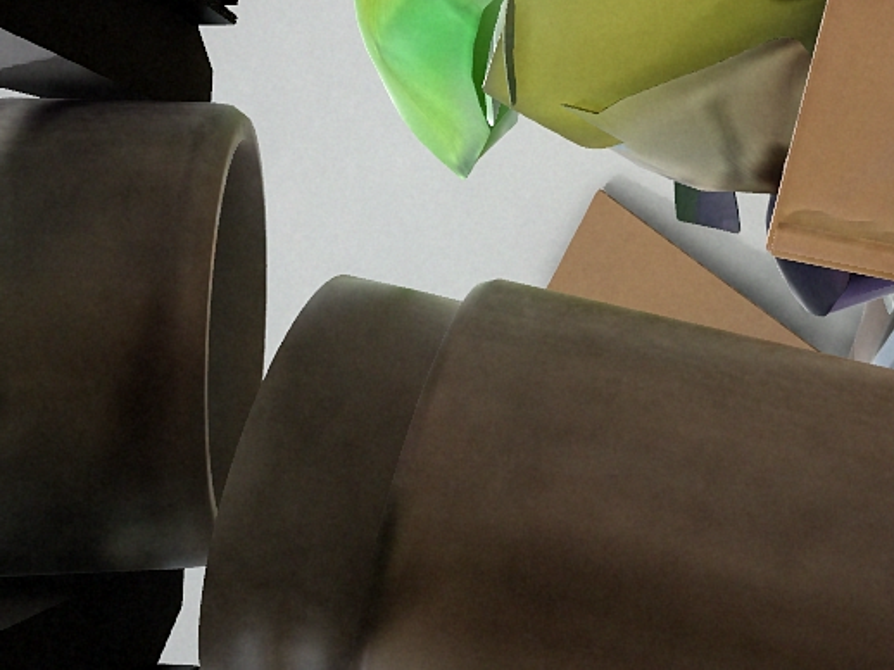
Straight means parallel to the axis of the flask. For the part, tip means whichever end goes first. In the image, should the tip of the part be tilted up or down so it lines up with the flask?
down

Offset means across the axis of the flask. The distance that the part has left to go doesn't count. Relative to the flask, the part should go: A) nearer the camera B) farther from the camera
A

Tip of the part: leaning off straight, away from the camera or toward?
Away

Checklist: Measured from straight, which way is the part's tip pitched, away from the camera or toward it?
The tip is pitched 10.8° away from the camera.

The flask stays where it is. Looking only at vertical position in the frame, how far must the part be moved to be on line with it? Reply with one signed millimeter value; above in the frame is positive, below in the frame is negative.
-17.5 mm
